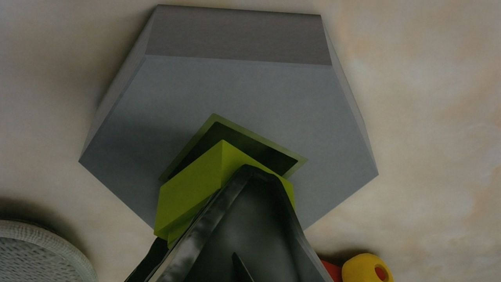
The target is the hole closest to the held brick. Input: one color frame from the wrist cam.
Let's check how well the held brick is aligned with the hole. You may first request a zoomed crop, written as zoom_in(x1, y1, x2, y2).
zoom_in(100, 50, 320, 270)
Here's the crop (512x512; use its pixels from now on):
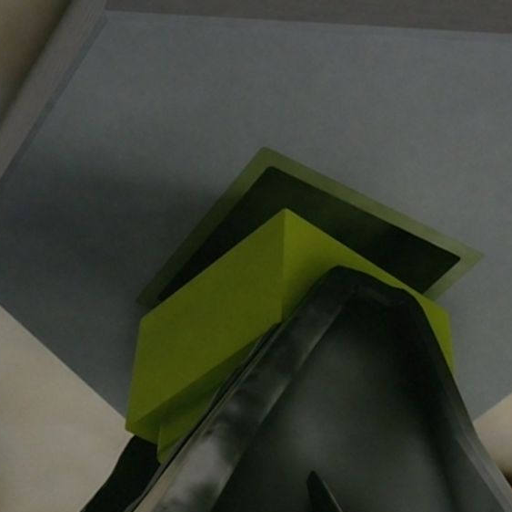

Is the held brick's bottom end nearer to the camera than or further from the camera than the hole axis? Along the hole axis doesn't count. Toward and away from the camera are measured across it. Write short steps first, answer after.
Leading end at (294, 314), hole at (306, 278)
Gap along the axis ≈ 4.5 mm
Pushed straight in, it lands at (295, 291)
Its miss has a component of 12.6 px further from the camera
Scale that way ≈ 4.49 px/mm
Offset = 12.6 / 4.49 = 2.8 mm
Answer: Further

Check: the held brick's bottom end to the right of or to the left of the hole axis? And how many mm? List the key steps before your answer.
Leading end at (294, 314), hole at (306, 278)
Gap along the axis ≈ 4.5 mm
Pushed straight in, it lands at (295, 291)
Its miss has a component of 10.9 px to the left
Scale that way ≈ 6.8 px/mm
Offset = 10.9 / 6.8 = 1.6 mm
Answer: Left, 1.6 mm

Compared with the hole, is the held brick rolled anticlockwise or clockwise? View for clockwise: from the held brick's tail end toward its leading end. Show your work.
Across its leading end, its midline runs from (208, 265) to (371, 359)
Matched to the hole, that would run from (197, 274) to (383, 351)
So it's rolled about 10° clockwise
Answer: Clockwise

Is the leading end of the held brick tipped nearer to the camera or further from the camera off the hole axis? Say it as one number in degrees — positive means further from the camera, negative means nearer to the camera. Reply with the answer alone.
-1
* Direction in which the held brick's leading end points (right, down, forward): [-0.02, -0.72, 0.70]
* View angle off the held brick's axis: 51°
